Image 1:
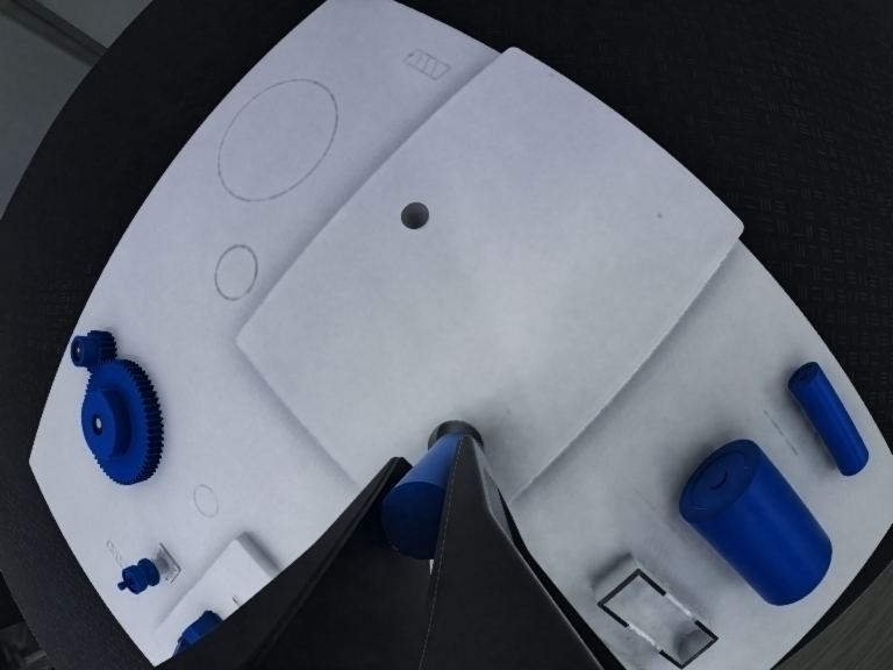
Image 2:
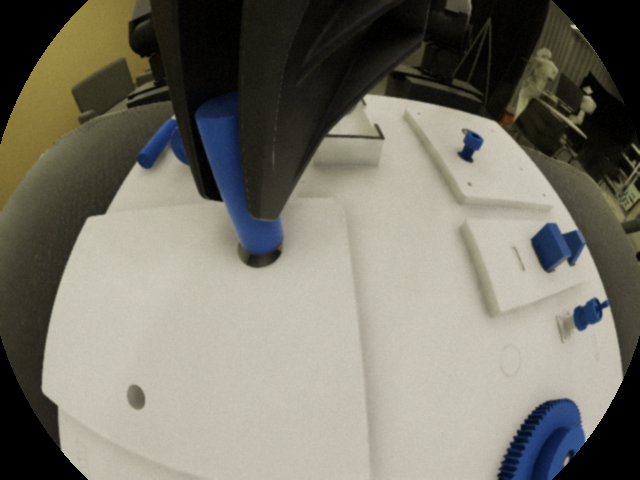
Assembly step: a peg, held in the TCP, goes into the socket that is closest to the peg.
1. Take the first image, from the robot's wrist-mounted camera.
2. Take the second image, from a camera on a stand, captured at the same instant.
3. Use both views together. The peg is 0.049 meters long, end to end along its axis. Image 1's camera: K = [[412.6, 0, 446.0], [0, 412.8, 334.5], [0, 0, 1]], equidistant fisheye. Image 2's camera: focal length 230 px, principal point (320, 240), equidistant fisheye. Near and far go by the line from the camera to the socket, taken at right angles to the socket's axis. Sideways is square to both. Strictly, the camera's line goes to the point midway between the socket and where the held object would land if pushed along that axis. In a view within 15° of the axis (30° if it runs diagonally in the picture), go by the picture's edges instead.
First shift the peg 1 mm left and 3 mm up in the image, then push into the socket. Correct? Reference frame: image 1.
Yes. It's already straight, so go ahead.
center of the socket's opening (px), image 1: (455, 448)
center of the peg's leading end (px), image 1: (458, 458)
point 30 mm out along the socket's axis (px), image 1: (436, 474)
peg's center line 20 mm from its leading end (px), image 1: (446, 477)
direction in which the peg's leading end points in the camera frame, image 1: [0.17, 0.04, 0.98]
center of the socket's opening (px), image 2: (259, 246)
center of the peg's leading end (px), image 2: (261, 236)
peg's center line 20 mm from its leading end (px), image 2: (251, 197)
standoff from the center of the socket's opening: 2 mm
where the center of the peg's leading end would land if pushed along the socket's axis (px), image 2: (263, 240)
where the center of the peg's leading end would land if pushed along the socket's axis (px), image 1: (459, 456)
